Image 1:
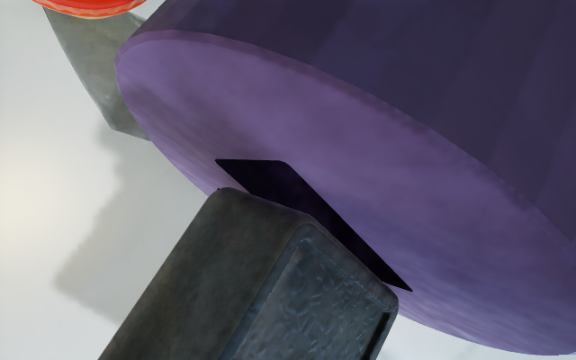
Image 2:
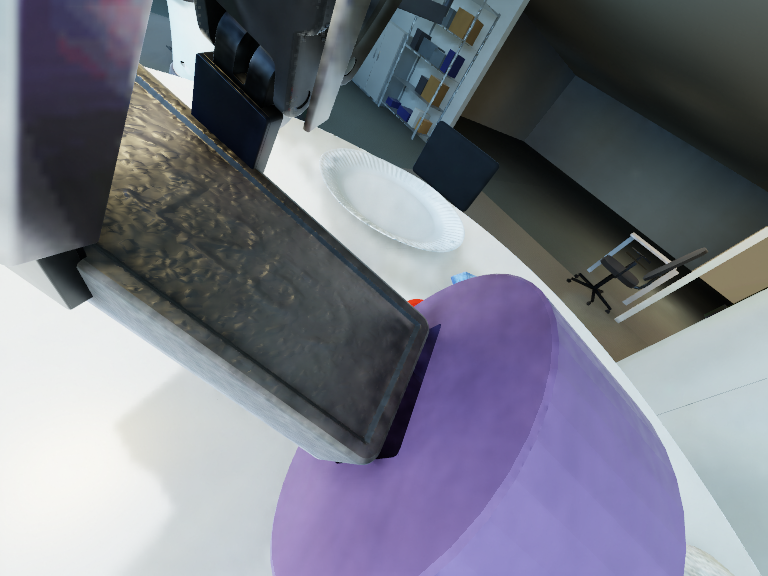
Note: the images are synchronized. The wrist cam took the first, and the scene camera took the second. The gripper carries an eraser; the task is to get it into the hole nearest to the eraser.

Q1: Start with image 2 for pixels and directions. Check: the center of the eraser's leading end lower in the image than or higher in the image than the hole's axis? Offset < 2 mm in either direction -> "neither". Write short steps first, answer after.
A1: Leading end at x=383, y=391, hole at x=392, y=386
Gap along the axis ≈ 2.4 mm
Pushed straight in, it lands at x=388, y=395
Its miss has a component of 9.4 px down in the image
Scale that way ≈ 3.02 px/mm
Offset = 9.4 / 3.02 = 3.1 mm
Answer: lower
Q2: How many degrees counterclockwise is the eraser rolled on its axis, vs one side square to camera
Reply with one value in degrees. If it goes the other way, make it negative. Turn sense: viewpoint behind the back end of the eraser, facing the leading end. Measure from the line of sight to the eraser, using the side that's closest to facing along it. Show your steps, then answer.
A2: Across its leading end, its midline runs from x=349, y=463 to x=408, y=338
Square to the camera, that would run from x=339, y=454 to x=422, y=335
So it's rolled about 25° counterclockwise
Answer: 25
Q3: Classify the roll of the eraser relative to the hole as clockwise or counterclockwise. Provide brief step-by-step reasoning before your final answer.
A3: Across its leading end, its midline runs from x=349, y=463 to x=408, y=338
Matched to the hole, that would run from x=355, y=463 to x=402, y=340
So it's rolled about 8° clockwise
Answer: clockwise
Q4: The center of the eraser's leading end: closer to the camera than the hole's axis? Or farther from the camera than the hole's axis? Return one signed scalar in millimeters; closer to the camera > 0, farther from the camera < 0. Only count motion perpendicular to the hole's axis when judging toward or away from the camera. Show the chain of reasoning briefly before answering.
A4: Image 2: leading end at x=383, y=391, hole at x=392, y=386
Image 1: leading end at x=317, y=242, hole at x=313, y=226
Let g be the gap along the axis, d the offset away from image 2's camera, and s the offset downward in image 2
s ≈ 3.1 mm
In image 2 it looks 1.4 mm out along the axis: 0.91 g + 0.42 d - 0.01 s = 1.4
In image 1 it looks 2.7 mm across the axis (right is positive): -0.96 d + 0.27 s = 2.7
Solving: g = 2.5 mm, d = -1.9 mm
Answer: 1.9
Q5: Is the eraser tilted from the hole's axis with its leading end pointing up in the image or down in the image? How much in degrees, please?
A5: 4° up
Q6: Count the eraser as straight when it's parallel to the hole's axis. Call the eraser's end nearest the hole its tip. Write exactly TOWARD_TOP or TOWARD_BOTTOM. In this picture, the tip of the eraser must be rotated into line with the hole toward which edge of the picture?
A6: TOWARD_BOTTOM
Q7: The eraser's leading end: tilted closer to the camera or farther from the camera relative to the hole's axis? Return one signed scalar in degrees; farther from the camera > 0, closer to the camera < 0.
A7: 0
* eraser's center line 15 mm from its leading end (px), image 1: x=285, y=296
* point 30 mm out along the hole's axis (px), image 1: x=245, y=340
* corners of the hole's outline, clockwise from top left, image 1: x=211, y=158, x=285, y=160, x=416, y=293, x=330, y=263
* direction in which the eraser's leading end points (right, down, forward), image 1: [0.51, -0.82, 0.26]
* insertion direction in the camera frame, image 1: [0.52, -0.79, 0.32]
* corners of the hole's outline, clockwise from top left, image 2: x=389, y=348, x=442, y=322, x=397, y=456, x=332, y=464
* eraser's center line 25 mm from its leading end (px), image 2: x=325, y=345
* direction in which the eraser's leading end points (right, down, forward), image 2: [0.74, 0.65, 0.19]
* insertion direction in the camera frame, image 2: [0.69, 0.70, 0.18]
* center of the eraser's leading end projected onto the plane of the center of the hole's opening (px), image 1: x=321, y=234
